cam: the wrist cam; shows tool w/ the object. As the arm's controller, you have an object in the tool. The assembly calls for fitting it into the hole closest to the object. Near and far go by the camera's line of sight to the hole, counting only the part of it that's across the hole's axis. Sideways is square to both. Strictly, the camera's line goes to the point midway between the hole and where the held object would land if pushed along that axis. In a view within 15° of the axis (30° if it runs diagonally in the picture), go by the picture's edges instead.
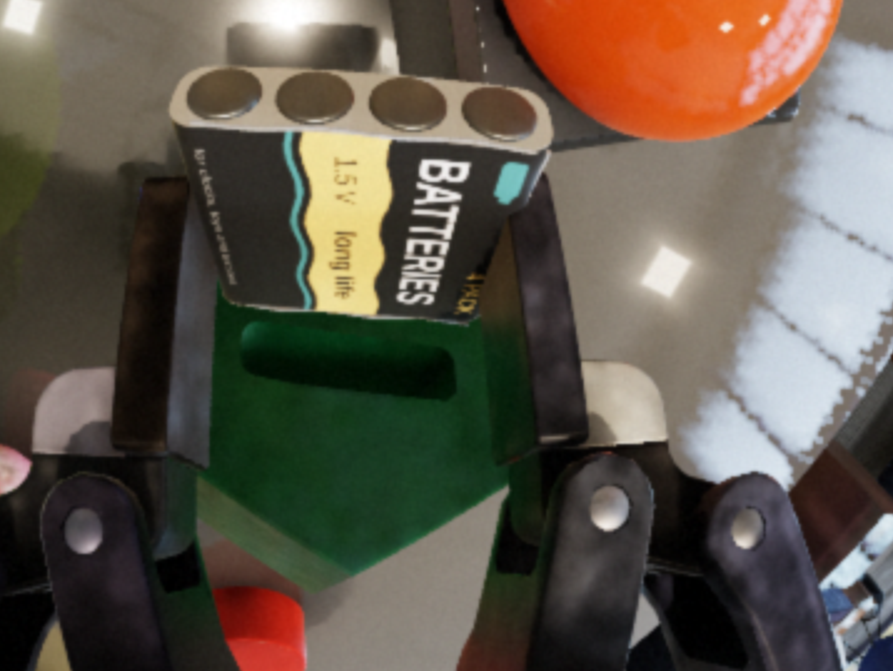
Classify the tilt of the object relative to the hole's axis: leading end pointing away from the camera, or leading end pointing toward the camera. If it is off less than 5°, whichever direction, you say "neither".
away
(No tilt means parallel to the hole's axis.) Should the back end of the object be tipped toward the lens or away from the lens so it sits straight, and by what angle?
Away from the lens, 10°
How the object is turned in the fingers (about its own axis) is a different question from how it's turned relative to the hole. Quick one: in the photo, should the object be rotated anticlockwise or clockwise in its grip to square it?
It should be rotated anticlockwise in its grip.
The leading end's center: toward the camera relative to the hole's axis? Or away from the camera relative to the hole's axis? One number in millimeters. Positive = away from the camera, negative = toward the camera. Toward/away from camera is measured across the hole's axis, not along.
-2.9
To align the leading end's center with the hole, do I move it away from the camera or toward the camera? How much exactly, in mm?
away, 2.9 mm
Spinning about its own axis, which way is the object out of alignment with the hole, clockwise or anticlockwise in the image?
It's out clockwise.
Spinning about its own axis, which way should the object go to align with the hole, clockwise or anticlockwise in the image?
It should go anticlockwise.
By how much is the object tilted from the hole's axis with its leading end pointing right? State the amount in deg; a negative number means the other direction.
+11
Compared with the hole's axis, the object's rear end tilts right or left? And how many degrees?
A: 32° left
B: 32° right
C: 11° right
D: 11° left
D
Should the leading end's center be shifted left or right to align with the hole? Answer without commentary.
right
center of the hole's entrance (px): [352, 362]
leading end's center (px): [352, 289]
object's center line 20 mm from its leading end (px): [355, 218]
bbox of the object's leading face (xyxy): [218, 253, 482, 328]
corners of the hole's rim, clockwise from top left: [244, 318], [453, 348], [458, 402], [237, 375]
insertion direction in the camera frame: [-0.28, 0.56, 0.78]
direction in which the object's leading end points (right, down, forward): [-0.04, 0.52, 0.85]
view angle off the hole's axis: 32°
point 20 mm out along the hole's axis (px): [381, 312]
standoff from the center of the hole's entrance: 25.5 mm
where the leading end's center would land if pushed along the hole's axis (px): [319, 358]
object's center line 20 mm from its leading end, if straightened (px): [388, 214]
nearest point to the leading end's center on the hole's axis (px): [391, 295]
